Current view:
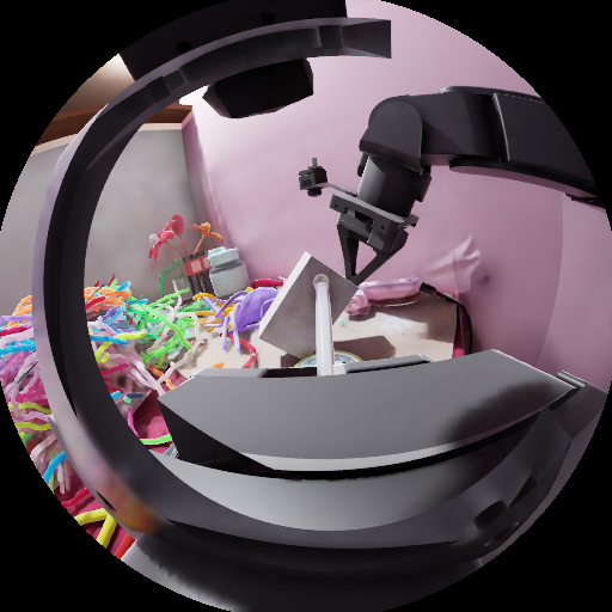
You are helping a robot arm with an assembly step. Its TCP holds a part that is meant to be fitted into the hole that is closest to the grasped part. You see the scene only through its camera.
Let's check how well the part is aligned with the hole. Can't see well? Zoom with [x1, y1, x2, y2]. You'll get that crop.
[260, 260, 380, 380]
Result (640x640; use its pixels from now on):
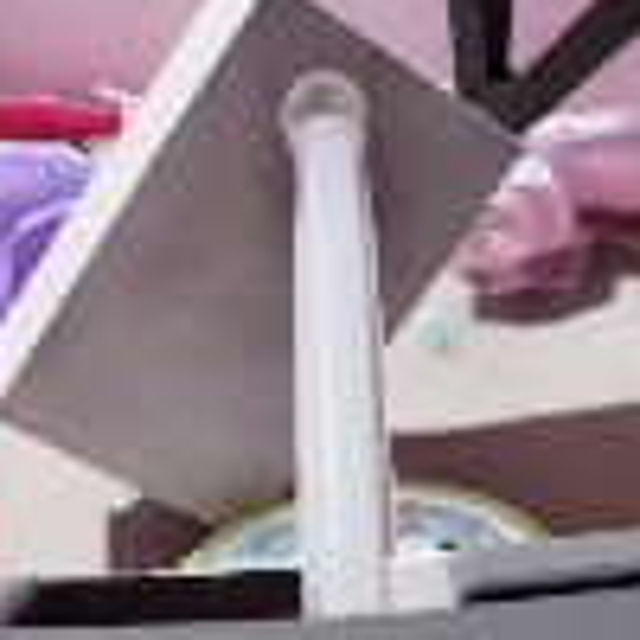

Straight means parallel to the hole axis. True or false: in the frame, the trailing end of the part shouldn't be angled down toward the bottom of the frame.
True

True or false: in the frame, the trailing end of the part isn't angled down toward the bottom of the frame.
False

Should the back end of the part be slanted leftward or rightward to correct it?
It should be slanted rightward.

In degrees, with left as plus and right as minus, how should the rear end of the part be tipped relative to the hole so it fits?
-9°

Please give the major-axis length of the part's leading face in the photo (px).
72

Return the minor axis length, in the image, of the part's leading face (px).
54

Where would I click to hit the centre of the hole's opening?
(323, 111)

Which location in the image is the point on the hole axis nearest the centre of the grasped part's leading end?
(327, 115)

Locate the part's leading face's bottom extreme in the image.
(327, 169)

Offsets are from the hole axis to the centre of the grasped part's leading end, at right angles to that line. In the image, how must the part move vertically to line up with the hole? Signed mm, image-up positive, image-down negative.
+3.9 mm

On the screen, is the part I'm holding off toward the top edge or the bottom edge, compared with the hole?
bottom

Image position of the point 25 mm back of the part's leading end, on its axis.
(335, 273)

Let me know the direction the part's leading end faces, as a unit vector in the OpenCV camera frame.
[0.02, -0.71, 0.70]

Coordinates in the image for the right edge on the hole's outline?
(363, 110)

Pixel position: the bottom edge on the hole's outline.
(322, 151)

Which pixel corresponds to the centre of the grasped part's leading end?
(328, 142)

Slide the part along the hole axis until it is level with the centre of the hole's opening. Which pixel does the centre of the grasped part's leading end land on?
(324, 137)

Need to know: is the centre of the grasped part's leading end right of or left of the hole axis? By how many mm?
0.3 mm right
